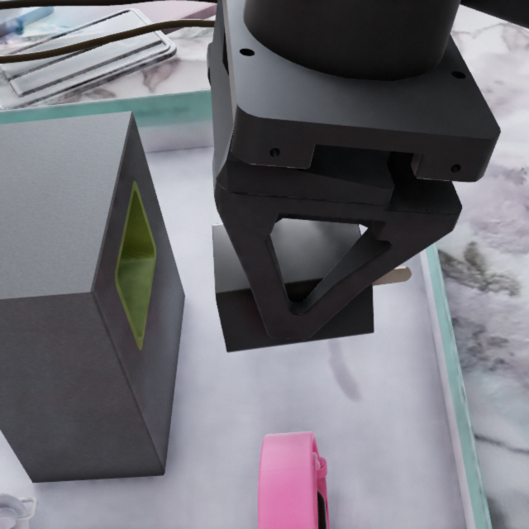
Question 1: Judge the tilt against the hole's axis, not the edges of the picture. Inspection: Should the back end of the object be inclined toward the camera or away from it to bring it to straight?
The back end should be inclined 5° toward the camera.
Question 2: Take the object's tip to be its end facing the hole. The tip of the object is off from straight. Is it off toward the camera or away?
toward
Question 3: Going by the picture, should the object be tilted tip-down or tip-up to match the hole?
tip-up
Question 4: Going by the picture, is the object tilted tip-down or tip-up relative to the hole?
tip-down
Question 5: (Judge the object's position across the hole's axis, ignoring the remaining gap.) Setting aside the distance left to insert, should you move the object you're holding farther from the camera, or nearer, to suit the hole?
Nearer
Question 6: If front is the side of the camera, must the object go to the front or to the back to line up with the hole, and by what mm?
To the front, 20.1 mm.
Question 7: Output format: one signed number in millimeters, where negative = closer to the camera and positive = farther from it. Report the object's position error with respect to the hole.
20.1
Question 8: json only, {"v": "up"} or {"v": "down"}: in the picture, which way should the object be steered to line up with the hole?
{"v": "up"}
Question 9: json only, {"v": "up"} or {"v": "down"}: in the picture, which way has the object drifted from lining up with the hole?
{"v": "down"}
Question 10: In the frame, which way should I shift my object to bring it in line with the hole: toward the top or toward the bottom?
top
